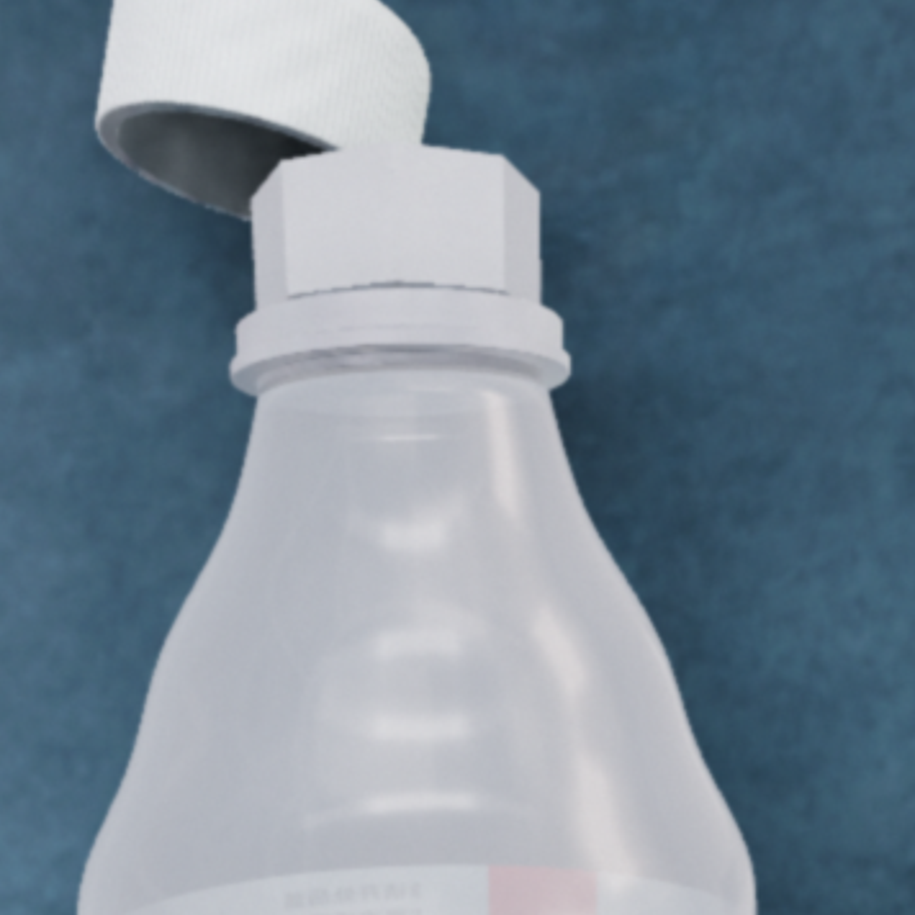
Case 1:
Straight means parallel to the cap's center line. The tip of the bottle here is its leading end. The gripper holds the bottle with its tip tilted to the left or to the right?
The tip is tilted to the left.

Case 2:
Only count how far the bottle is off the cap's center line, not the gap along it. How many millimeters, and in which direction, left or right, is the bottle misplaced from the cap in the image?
13.3 mm, right

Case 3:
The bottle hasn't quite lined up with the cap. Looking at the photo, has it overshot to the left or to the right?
It has overshot to the right.

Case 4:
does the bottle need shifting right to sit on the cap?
no

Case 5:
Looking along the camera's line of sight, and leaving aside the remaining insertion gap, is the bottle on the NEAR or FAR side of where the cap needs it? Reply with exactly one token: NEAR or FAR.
NEAR

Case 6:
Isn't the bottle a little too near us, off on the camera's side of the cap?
Yes
